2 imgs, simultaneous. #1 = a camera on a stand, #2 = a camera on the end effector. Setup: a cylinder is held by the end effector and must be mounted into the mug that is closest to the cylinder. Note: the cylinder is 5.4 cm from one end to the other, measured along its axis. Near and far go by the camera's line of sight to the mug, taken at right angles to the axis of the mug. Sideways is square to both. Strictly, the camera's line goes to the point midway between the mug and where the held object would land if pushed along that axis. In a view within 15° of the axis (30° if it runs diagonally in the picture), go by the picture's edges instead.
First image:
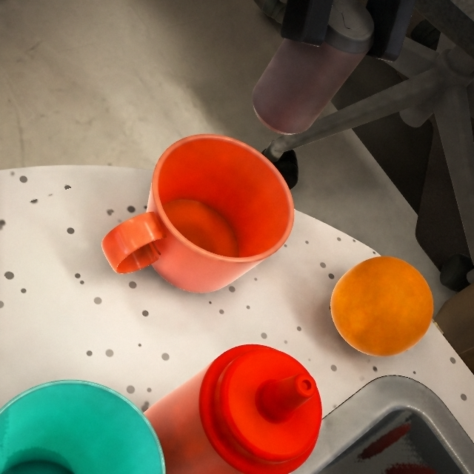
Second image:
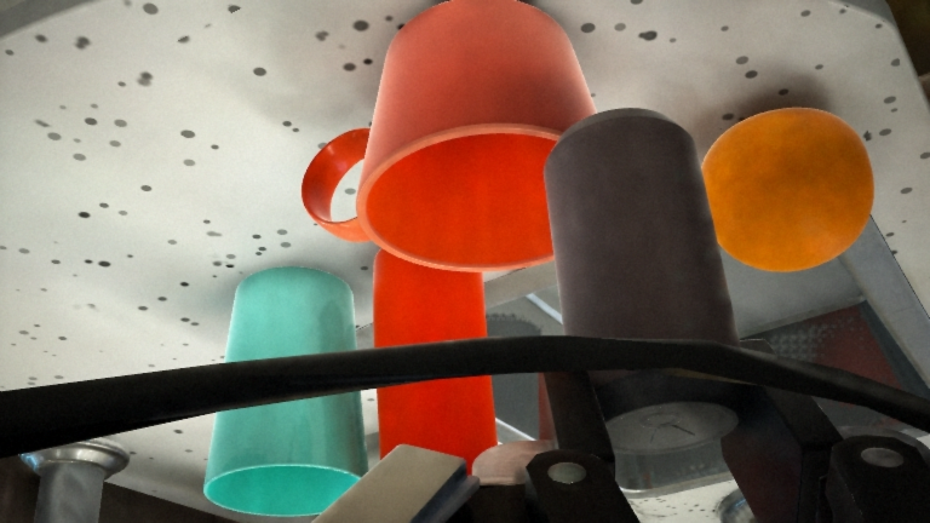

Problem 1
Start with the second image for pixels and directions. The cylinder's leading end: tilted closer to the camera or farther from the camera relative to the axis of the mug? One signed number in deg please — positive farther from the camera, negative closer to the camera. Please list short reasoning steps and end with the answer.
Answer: If it were straight, the cylinder would be seen about 54° from end-on
It's seen about 55° from end-on
Its back end leans 55 - 54 = 1° farther from the camera, so its leading end points closer to the camera
=> -1

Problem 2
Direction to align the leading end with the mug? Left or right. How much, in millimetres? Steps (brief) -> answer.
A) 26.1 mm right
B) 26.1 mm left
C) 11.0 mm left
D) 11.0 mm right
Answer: Leading end at [616, 147], mug at [490, 207]
Gap along the axis ≈ 12.2 mm
Pushed straight in, it lands at [608, 95]
Its miss has a component of 129.4 px right
Scale that way ≈ 4.96 px/mm
Offset = 129.4 / 4.96 = 26.1 mm
=> B

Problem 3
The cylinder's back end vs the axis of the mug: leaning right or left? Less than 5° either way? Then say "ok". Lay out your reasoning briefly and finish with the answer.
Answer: Leading end at [616, 147]
50 mm back along its center line: [661, 404]
If it were straight, that would be at [656, 404]
The difference has a component of 5.0 px right
At about 6.45 px/mm, that's 5.0 / 6.45 = 0.8 mm
Its back end leans asin(0.8 / 50) = 1° that way, so its leading end points left
=> ok

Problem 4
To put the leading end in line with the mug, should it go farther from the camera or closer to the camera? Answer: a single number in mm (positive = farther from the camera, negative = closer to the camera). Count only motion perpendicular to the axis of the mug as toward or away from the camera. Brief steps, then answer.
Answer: The second image: leading end at [616, 147], mug at [490, 207]
The first image: leading end at [279, 111], mug at [225, 195]
Let g be the gap along the axis, d the offset away from the second image's camera, and s the offset to the right in the second image
s ≈ 26.1 mm
In the second image it looks -9.1 mm out along the axis: 0.84 g + 0.55 d - 0.04 s = -9.1
In the first image it looks 40.6 mm out along the axis: 0.64 g - 0.6 d + 0.49 s = 40.6
Solving: g = 12.2 mm, d = -33.3 mm
=> 33.3
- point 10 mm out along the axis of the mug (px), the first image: [235, 181]
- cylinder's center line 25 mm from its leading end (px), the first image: [307, 70]
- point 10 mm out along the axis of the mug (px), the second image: [493, 246]
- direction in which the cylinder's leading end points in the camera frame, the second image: [-0.07, -0.86, 0.50]
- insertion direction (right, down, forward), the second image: [-0.05, -0.86, 0.51]
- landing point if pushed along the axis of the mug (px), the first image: [267, 129]
